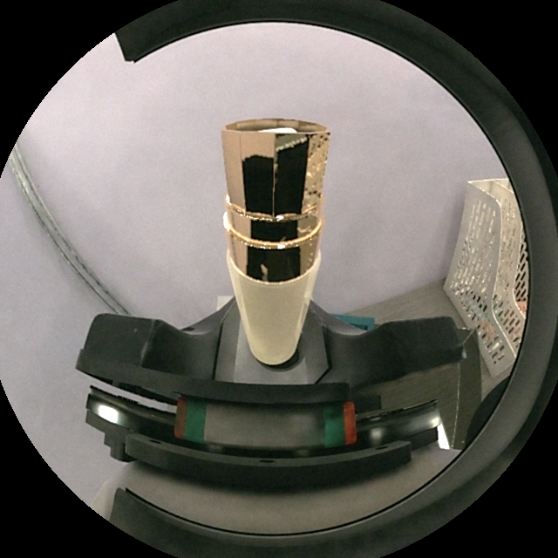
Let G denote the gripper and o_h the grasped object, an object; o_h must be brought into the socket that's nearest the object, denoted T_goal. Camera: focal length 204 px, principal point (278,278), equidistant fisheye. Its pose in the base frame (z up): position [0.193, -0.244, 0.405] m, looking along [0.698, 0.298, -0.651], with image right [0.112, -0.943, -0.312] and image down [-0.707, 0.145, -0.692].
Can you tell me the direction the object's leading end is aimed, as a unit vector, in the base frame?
[0.11, 0.35, -0.93]
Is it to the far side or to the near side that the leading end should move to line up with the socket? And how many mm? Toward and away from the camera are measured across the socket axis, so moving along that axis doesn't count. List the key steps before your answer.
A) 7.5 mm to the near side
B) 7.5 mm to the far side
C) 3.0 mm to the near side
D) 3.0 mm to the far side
Leading end at (272,342), socket at (279,346)
Gap along the axis ≈ 0.3 mm
Pushed straight in, it lands at (272,342)
Its miss has a component of 3.1 px to the far side
Scale that way ≈ 1.04 px/mm
Offset = 3.1 / 1.04 = 3.0 mm
Answer: C
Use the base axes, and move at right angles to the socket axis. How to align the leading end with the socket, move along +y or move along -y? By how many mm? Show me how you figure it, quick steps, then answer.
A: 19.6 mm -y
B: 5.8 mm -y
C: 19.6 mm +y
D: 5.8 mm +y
Move right ≈ 6.0 mm, along [0.09, -0.94, -0.34]
Move to the far side ≈ -3.0 mm, along [0.99, 0.04, 0.14]
y: 6.0 × -0.94 + -3.0 × 0.04 = -5.8 mm
Answer: B
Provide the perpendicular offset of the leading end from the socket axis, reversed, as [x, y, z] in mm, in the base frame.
[-2.5, -5.8, -2.5]
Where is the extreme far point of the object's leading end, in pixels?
(273,322)
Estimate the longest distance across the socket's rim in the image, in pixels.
48
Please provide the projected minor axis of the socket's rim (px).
44
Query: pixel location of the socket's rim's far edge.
(280,324)
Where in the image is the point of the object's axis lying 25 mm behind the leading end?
(273,331)
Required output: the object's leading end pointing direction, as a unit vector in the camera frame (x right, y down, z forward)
[-0.03, 0.62, 0.78]
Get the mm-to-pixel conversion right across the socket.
1.1
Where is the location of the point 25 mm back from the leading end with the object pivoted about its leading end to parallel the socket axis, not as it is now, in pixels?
(272,331)
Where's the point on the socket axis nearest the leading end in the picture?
(279,345)
